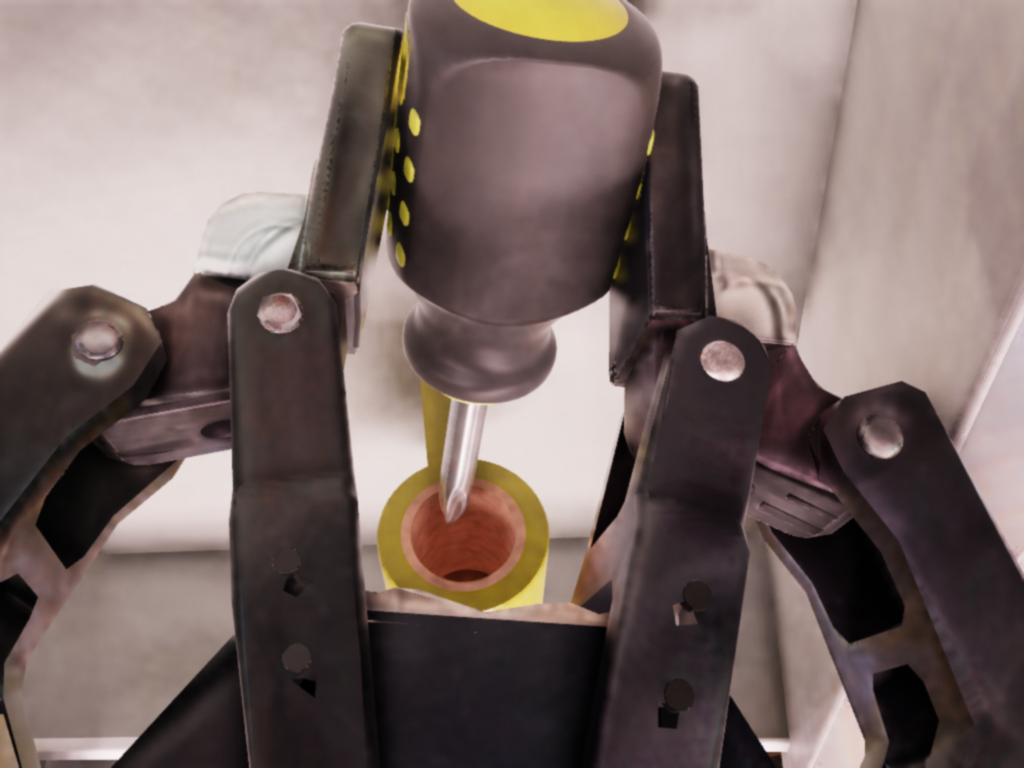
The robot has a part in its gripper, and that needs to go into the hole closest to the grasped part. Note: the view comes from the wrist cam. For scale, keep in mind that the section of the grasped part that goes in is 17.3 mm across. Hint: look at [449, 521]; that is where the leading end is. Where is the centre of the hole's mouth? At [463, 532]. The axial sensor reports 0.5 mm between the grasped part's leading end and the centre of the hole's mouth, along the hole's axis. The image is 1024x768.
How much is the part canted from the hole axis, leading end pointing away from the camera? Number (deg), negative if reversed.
-12
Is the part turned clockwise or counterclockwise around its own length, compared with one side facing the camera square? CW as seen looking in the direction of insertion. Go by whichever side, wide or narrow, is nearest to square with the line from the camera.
counterclockwise
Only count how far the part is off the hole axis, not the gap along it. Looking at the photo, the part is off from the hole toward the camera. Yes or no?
No
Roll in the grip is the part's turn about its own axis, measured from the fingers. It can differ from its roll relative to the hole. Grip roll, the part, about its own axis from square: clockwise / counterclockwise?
counterclockwise
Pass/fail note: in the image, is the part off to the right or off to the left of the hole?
Off to the left
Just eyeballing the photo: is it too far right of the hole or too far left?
It's too far left.
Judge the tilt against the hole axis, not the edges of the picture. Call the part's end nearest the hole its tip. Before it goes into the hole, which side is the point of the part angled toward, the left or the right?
It's angled toward the left.
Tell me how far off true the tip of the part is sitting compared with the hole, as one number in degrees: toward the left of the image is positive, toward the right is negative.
9°
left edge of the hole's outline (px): [410, 536]
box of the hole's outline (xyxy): [410, 485, 516, 581]
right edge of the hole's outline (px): [516, 528]
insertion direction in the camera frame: [-0.02, 0.56, 0.83]
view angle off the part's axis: 39 deg
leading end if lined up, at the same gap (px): [463, 531]
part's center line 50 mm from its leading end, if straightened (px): [438, 367]
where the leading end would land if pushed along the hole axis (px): [449, 522]
